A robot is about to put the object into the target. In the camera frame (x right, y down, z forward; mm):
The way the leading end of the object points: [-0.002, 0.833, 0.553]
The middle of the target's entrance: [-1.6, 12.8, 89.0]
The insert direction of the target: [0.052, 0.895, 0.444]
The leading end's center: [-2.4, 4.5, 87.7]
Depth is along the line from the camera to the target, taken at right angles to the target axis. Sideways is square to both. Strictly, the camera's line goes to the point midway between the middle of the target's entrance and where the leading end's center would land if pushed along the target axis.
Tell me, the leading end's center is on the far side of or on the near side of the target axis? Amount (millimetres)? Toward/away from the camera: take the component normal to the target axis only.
2.5 mm to the far side
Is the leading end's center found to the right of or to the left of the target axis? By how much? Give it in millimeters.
0.3 mm left
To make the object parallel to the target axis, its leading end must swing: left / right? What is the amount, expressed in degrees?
2.6° right
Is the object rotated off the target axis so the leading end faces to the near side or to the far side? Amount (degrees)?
7.3° to the far side
